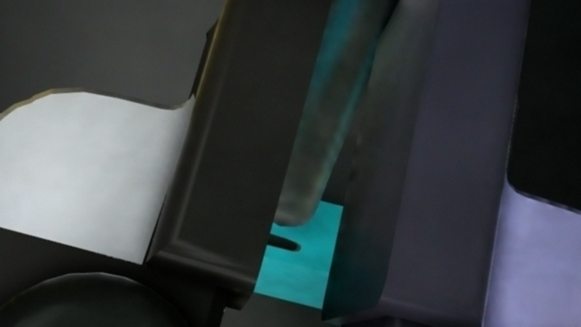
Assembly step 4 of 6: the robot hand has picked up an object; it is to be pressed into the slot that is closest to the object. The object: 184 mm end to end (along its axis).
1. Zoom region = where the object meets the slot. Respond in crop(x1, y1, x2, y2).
crop(140, 70, 360, 290)
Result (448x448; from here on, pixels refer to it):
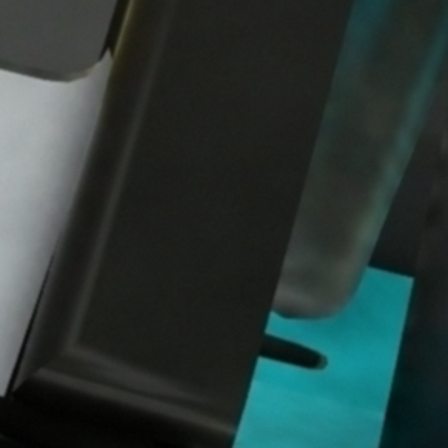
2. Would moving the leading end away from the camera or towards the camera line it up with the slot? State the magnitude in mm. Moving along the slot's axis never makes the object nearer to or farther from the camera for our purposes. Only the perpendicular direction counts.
2.3 mm away
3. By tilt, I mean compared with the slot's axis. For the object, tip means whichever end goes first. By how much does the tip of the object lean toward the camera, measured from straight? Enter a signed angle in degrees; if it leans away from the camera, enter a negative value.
-5°
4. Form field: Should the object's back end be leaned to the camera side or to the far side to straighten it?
The back end should be leaned 5° to the far side.
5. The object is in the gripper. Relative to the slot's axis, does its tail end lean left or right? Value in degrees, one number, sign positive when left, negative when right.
-1
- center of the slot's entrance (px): (258, 344)
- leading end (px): (271, 308)
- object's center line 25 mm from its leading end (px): (298, 230)
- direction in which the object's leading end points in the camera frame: [-0.12, 0.38, 0.92]
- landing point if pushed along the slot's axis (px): (258, 361)
